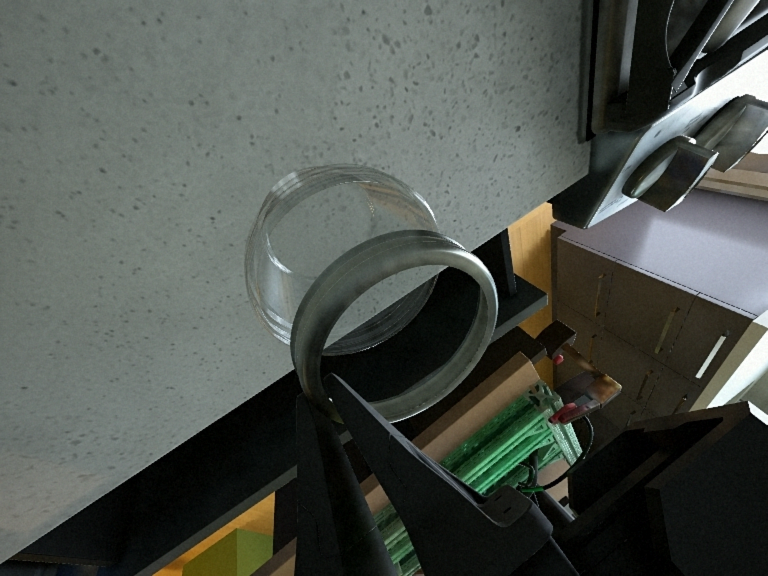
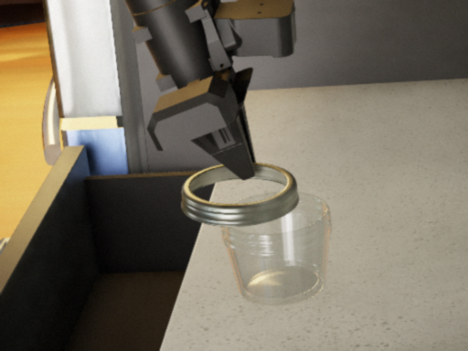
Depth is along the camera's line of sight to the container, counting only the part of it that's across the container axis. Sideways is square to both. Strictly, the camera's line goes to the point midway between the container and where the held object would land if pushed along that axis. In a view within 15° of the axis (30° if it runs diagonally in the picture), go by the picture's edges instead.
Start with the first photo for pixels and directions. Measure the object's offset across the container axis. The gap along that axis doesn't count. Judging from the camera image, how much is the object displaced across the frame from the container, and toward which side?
1.1 mm toward the right
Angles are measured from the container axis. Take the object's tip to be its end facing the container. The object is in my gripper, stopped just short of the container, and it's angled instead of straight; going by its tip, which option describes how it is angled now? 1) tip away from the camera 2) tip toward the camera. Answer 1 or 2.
1
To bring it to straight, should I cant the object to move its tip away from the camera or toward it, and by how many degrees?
Tip toward the camera, 2°
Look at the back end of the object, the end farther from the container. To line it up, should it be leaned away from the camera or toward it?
Away
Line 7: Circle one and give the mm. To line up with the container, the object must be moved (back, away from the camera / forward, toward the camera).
Forward, toward the camera, 25.5 mm
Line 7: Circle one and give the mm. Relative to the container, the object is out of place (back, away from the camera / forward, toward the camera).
Back, away from the camera, 25.5 mm
